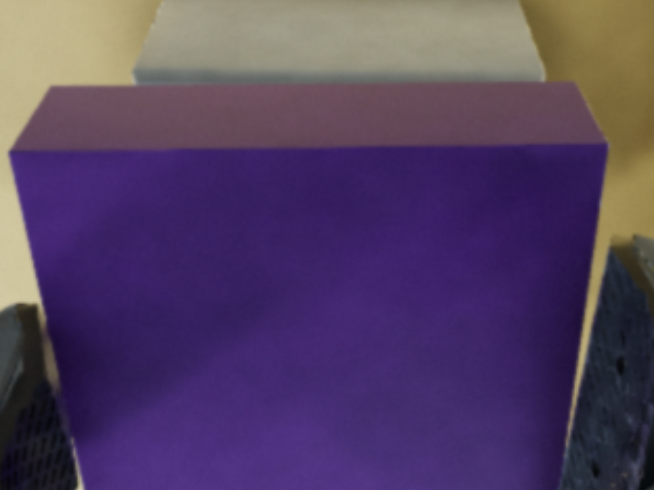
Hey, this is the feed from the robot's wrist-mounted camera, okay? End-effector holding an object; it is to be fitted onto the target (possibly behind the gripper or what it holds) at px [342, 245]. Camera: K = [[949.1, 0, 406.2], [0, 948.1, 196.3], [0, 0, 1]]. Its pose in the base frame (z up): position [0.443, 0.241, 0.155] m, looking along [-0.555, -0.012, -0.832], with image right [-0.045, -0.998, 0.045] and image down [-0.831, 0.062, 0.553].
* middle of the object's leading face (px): [324, 294]
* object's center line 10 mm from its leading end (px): [323, 338]
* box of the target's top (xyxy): [130, 77, 546, 382]
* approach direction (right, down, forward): [-0.04, -0.55, 0.83]
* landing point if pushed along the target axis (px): [326, 241]
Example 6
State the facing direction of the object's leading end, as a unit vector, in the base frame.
[-0.05, 0.02, -1.00]
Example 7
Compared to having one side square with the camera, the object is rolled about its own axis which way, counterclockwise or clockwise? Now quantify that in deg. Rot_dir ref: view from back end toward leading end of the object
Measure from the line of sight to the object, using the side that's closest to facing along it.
counterclockwise, 3°
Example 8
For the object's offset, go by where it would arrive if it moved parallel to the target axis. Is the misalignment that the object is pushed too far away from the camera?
No
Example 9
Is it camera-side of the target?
Yes.
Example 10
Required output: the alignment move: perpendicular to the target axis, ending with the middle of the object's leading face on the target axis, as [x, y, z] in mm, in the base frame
[-1.1, -2.4, 0.0]
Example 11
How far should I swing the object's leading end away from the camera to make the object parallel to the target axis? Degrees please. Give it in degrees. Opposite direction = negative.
-3
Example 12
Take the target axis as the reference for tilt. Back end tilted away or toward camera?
toward
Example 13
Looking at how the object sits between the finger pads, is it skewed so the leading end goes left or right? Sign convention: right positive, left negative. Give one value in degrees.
0
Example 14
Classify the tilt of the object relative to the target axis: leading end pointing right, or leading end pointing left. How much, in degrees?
left, 1°
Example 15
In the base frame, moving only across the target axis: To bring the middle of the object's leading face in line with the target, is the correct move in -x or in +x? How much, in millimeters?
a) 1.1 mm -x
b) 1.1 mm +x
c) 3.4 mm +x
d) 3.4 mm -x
a
